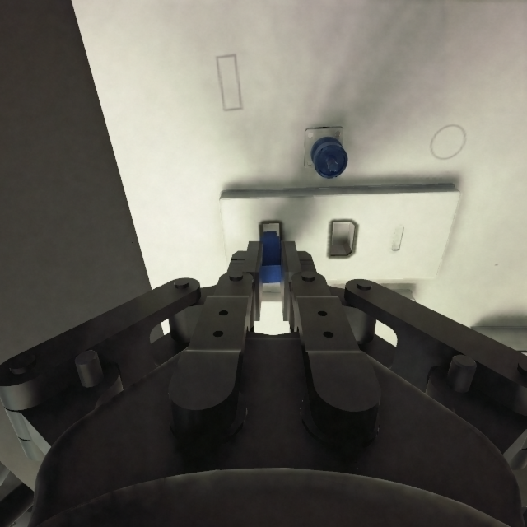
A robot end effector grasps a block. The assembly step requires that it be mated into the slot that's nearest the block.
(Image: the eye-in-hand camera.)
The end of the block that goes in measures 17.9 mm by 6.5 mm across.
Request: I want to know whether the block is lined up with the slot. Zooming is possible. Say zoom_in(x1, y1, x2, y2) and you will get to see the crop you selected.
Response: zoom_in(240, 210, 340, 310)
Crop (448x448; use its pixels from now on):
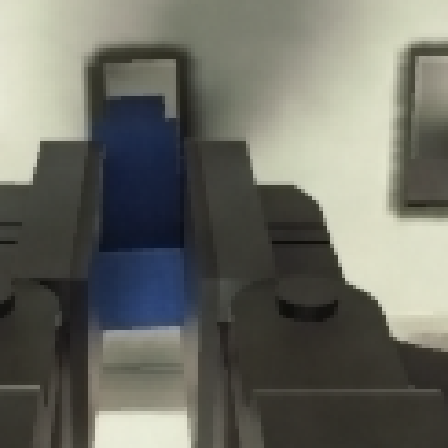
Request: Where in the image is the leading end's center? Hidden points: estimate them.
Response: [142, 164]
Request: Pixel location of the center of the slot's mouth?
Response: [143, 139]
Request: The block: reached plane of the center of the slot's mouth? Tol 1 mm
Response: no
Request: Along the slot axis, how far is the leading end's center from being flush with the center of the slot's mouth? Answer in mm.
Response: 3.2 mm
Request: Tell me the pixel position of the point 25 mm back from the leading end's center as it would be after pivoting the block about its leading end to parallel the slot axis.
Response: [141, 286]
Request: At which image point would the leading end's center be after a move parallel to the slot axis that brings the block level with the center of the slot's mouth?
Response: [142, 150]
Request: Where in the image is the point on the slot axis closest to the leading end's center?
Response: [143, 152]
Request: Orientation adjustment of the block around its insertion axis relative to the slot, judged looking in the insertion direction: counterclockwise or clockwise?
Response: clockwise
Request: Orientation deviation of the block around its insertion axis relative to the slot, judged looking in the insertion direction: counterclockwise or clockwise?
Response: counterclockwise
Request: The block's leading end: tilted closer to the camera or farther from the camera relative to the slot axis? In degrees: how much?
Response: farther, 0.7 degrees
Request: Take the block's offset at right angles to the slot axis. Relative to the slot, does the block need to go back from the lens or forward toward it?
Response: Forward toward the lens, 1.5 mm.
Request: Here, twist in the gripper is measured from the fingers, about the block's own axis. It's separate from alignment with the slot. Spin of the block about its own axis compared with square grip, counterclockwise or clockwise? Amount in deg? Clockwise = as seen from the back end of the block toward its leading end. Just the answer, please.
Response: counterclockwise, 5.3 degrees
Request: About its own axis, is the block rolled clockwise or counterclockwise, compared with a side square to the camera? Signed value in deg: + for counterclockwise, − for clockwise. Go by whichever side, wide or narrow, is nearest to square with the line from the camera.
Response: 5.3
